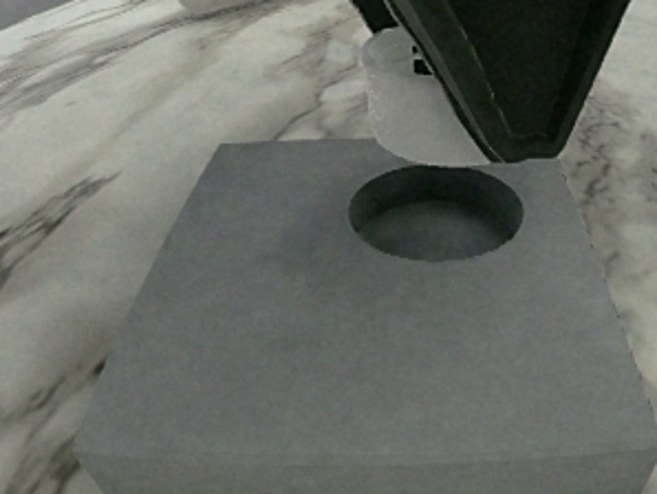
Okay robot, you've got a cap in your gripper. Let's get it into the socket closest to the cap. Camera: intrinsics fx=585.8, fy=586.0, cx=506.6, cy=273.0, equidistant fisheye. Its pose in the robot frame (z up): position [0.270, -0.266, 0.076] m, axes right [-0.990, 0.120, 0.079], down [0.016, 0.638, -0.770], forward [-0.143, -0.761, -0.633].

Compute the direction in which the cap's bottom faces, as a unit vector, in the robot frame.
[-0.06, -0.04, -1.00]
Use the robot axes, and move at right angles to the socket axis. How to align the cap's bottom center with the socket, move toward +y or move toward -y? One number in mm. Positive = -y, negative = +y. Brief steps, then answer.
Move to the right ≈ -3.7 mm, along [-1.00, 0.05, 0.00]
Move away from the viewer ≈ -2.1 mm, along [-0.05, -1.00, 0.00]
y: -3.7 × 0.05 + -2.1 × -1.0 = 1.9 mm
So: -1.9
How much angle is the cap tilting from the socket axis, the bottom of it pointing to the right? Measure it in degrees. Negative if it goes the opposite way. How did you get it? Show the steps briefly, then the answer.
Bottom at (459, 124)
10 mm back along its center line: (458, 70)
If it were straight, that would be at (462, 69)
The difference has a component of 3.4 px to the left
At about 6.18 px/mm, that's 3.4 / 6.18 = 0.6 mm
Its upper end leans asin(0.6 / 10) = 3° that way, so its bottom points to the right
So: 3
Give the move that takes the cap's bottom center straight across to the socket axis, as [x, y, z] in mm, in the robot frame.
[3.8, 1.9, 0.0]
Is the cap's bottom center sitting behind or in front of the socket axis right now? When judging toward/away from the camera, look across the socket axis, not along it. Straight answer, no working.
behind
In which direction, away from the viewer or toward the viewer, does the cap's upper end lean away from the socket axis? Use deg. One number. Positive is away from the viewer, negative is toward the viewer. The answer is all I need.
-2
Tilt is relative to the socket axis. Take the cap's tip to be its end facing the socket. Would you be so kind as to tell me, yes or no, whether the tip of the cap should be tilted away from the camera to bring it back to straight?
No
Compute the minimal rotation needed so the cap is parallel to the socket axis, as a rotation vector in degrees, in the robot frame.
[2, -3, 0]
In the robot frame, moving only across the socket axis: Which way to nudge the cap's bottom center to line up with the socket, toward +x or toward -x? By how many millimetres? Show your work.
Move to the right ≈ -3.7 mm, along [-1.00, 0.05, 0.00]
Move away from the viewer ≈ -2.1 mm, along [-0.05, -1.00, 0.00]
x: -3.7 × -1.0 + -2.1 × -0.05 = 3.8 mm
So: 3.8 mm +x
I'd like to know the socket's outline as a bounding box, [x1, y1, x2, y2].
[348, 164, 523, 261]
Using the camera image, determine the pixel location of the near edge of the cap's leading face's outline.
(460, 170)
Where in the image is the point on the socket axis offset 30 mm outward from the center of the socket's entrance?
(439, 47)
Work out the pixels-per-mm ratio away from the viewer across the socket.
3.0
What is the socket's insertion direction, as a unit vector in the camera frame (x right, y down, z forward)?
[-0.08, 0.77, 0.63]
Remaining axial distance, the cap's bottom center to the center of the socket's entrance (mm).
15.5 mm
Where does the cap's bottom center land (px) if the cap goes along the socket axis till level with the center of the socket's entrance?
(456, 200)
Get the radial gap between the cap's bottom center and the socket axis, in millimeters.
4.3
